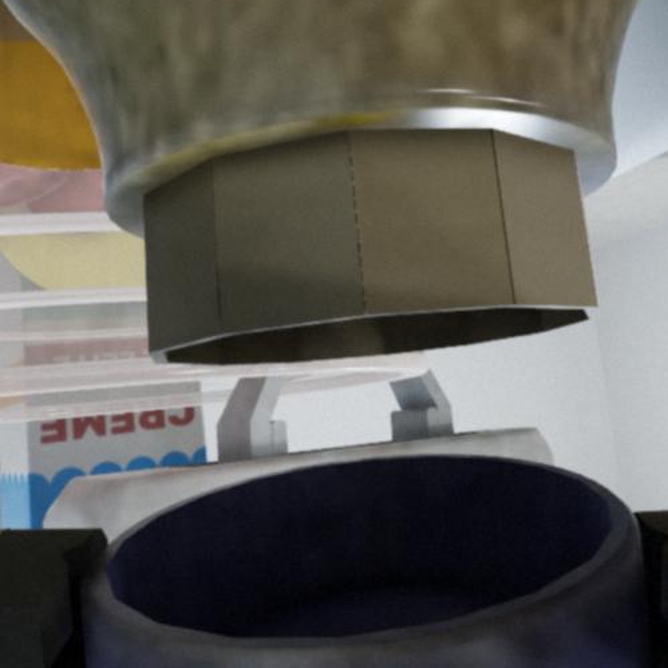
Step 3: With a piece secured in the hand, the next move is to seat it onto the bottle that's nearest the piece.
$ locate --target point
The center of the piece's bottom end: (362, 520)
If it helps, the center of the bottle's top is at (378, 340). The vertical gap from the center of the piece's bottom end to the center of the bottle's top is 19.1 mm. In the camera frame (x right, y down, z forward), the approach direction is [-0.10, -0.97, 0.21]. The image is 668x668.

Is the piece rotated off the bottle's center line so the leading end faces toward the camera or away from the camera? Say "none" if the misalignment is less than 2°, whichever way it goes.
toward

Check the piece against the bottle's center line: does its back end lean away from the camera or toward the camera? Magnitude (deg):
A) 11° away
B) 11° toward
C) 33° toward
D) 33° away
A

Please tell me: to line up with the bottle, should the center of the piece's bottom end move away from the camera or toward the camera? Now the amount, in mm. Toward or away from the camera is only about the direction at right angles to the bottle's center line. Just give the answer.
0 mm
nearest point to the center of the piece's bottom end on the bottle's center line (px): (395, 516)
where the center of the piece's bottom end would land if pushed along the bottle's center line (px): (346, 343)
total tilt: 11°
